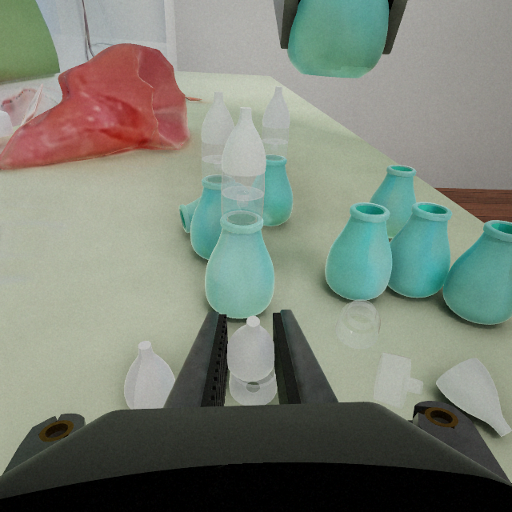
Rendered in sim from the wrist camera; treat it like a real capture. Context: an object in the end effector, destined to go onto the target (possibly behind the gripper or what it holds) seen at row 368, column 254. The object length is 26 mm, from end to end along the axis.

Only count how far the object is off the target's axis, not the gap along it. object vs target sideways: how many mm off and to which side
1.8 mm, left

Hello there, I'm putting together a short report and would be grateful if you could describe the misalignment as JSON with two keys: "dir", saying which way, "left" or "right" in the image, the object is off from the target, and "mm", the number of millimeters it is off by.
{"dir": "left", "mm": 1.8}

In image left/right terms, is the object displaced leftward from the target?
Yes

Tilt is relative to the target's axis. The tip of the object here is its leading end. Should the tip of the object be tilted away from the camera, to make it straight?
No

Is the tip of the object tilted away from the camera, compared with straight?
Yes
